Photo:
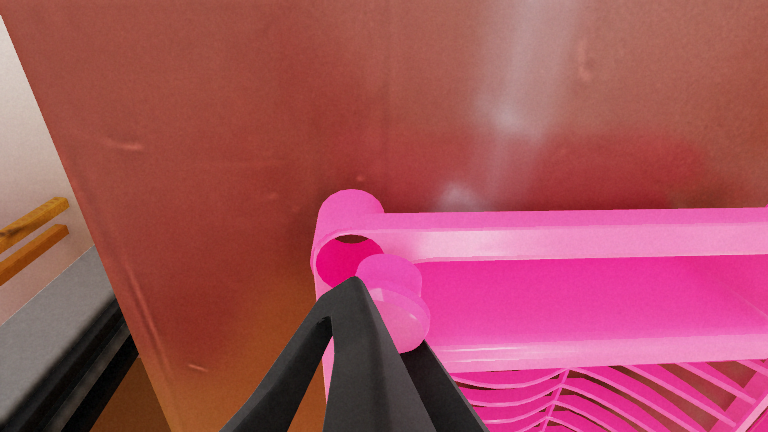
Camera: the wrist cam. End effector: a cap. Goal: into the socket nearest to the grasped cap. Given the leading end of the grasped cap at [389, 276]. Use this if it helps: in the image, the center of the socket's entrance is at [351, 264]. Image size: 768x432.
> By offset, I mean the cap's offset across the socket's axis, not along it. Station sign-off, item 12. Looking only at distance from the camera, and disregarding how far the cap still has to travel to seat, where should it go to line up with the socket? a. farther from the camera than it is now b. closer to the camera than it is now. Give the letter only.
b
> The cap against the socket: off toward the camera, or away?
away
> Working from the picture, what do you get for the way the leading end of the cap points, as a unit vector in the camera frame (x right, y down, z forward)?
[0.18, -0.63, 0.76]
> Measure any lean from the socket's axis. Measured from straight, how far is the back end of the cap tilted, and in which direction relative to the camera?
11°, away from the camera
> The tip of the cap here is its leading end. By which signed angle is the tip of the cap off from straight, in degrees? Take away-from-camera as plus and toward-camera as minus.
-11°
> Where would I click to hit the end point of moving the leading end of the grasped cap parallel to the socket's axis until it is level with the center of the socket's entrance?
[388, 268]
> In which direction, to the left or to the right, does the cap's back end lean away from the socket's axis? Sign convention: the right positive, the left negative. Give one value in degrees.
-15
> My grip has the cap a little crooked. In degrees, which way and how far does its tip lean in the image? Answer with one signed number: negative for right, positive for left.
-15°
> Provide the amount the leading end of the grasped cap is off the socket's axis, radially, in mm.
13 mm
